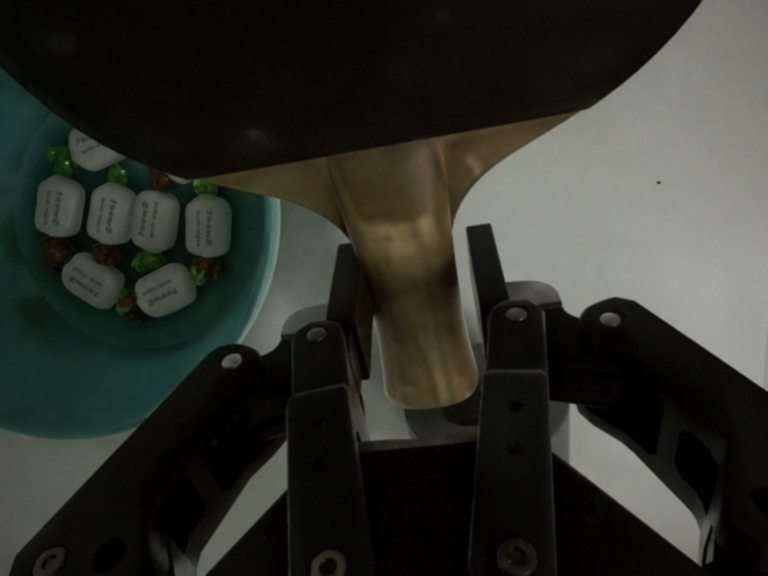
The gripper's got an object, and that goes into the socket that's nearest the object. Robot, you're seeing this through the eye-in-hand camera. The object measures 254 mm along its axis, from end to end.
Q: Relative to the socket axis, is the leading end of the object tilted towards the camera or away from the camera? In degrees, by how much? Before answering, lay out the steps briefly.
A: If it were straight, the object would be seen about 47° from end-on
It's seen about 35° from end-on
Its back end leans 47 - 35 = 12° towards the camera, so its leading end points away from the camera
Answer: 12° away

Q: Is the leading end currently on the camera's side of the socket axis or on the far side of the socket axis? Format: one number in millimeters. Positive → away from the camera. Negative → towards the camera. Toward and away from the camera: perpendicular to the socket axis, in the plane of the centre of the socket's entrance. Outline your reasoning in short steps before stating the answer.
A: Leading end at [430, 378], socket at [483, 394]
Gap along the axis ≈ 13.1 mm
Pushed straight in, it lands at [435, 404]
Its miss has a component of 3.3 px towards the camera
Scale that way ≈ 1.95 px/mm
Offset = 3.3 / 1.95 = 1.7 mm
Answer: -1.7

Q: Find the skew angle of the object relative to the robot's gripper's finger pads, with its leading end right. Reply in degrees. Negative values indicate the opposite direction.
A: 0

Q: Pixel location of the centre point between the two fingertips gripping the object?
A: [417, 262]

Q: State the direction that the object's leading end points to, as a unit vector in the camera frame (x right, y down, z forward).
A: [0.17, 0.68, 0.71]

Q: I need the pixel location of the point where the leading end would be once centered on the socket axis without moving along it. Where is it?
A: [480, 368]
